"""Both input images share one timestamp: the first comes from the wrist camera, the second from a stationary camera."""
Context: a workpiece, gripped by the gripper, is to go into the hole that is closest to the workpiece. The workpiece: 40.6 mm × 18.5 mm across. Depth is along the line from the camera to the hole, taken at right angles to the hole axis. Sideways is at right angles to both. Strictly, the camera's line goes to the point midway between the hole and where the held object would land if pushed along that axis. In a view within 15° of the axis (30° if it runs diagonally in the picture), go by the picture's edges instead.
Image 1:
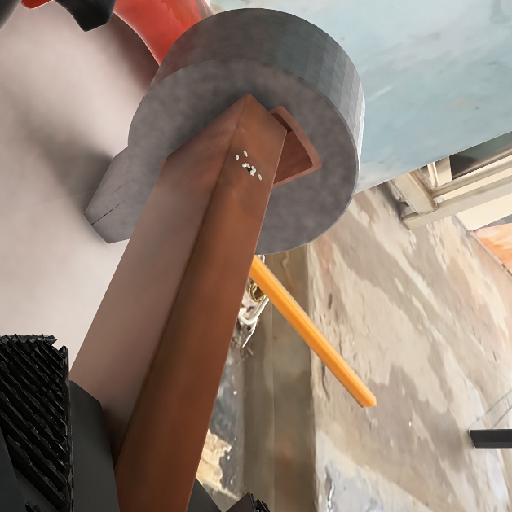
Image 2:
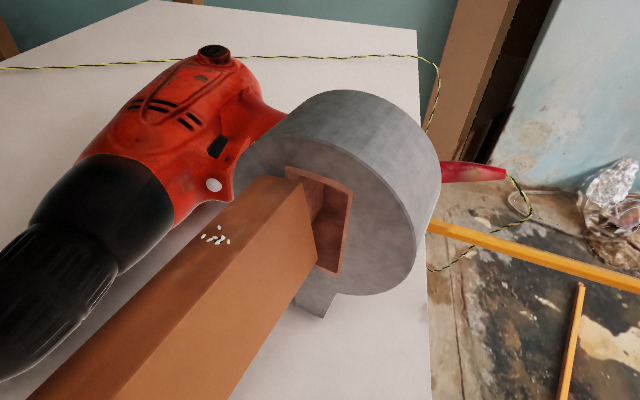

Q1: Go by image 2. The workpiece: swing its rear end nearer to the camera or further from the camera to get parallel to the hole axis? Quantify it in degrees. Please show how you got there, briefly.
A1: If it were straight, the workpiece would be seen about 53° from end-on
It's seen about 54° from end-on
Its rear end leans 54 - 53 = 1° further from the camera, so its leading end points nearer to the camera
=> 1 degree nearer

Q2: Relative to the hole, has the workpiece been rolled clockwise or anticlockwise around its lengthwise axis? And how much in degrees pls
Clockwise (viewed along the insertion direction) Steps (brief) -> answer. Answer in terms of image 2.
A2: Across its leading end, its midline runs from (270, 214) to (311, 224)
Matched to the hole, that would run from (270, 211) to (311, 228)
So it's rolled about 12° anticlockwise
=> 12 degrees anticlockwise
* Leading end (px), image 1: (224, 145)
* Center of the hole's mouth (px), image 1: (239, 165)
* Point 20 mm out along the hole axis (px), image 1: (228, 199)
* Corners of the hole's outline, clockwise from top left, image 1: (165, 164), (279, 110), (316, 165), (203, 214)
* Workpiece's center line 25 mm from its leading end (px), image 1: (209, 188)
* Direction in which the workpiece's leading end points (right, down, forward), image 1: [0.25, -0.57, 0.79]
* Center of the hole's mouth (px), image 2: (314, 226)
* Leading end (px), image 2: (290, 219)
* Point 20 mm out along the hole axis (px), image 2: (288, 263)
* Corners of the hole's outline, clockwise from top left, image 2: (288, 170), (349, 192), (337, 274), (288, 252)
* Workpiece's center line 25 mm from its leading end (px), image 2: (253, 265)
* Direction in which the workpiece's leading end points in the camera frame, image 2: [0.45, -0.59, 0.67]
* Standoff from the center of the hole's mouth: 2.0 mm
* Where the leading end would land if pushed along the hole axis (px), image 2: (293, 216)
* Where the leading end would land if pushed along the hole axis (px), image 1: (225, 142)

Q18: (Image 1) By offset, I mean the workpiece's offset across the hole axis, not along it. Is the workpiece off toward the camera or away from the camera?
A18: toward the camera

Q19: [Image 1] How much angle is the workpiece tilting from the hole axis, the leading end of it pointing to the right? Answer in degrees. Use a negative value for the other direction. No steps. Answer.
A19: 1
